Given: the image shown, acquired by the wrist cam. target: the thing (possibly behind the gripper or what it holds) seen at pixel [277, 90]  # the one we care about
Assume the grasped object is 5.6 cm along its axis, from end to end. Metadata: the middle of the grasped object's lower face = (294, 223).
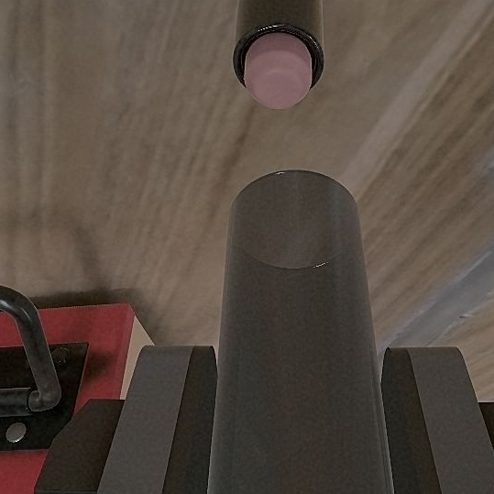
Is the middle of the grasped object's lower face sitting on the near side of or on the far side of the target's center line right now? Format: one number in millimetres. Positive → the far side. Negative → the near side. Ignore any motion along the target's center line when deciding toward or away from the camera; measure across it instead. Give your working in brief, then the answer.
Leading end at (294, 223), target at (277, 90)
Gap along the axis ≈ 29.3 mm
Pushed straight on, it lands at (294, 87)
Its miss has a component of 3.1 px to the near side
Scale that way ≈ 4.85 px/mm
Offset = 3.1 / 4.85 = 0.6 mm
=> -0.6
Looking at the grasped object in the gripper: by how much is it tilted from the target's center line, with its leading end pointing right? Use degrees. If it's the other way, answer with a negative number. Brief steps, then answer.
Leading end at (294, 223)
30 mm back along its center line: (297, 401)
If it were straight, that would be at (293, 423)
The difference has a component of 3.5 px right
At about 8.86 px/mm, that's 3.5 / 8.86 = 0.4 mm
Its back end leans asin(0.4 / 30) = 1° that way, so its leading end points left
=> -1
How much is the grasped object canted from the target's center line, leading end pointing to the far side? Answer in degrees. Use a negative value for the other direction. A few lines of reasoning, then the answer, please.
If it were straight, the grasped object would be seen about 50° from end-on
It's seen about 41° from end-on
Its back end leans 50 - 41 = 9° to the near side, so its leading end points to the far side
=> 9
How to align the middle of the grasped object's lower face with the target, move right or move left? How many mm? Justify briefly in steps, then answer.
Leading end at (294, 223), target at (277, 90)
Gap along the axis ≈ 29.3 mm
Pushed straight on, it lands at (294, 87)
Its miss has a component of 16.8 px right
Scale that way ≈ 5.95 px/mm
Offset = 16.8 / 5.95 = 2.8 mm
=> 2.8 mm left
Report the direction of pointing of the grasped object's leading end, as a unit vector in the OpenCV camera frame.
[0.00, -0.73, 0.69]
